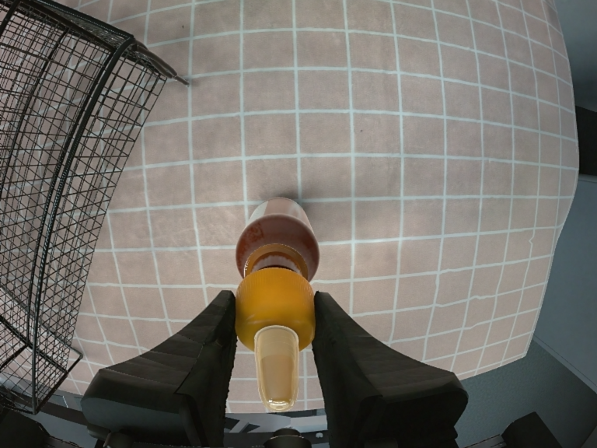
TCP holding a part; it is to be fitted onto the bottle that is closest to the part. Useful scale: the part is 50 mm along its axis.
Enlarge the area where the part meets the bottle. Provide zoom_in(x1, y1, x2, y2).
zoom_in(190, 220, 400, 430)
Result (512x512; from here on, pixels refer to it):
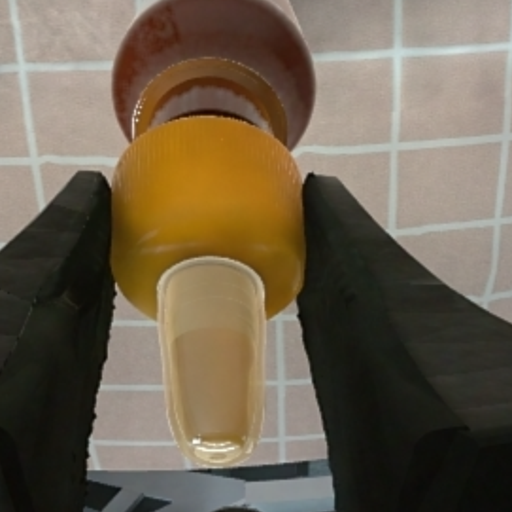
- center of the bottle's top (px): [209, 173]
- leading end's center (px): [207, 190]
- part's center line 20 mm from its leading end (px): [207, 280]
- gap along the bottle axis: 6 mm
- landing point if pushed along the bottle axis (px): [207, 174]
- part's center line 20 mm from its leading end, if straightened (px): [204, 252]

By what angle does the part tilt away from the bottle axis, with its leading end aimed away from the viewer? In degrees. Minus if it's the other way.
-16

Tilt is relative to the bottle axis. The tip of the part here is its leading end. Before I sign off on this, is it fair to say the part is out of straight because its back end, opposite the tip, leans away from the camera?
Yes

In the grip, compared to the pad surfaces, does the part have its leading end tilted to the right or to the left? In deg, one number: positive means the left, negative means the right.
0

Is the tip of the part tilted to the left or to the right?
The tip is tilted to the left.
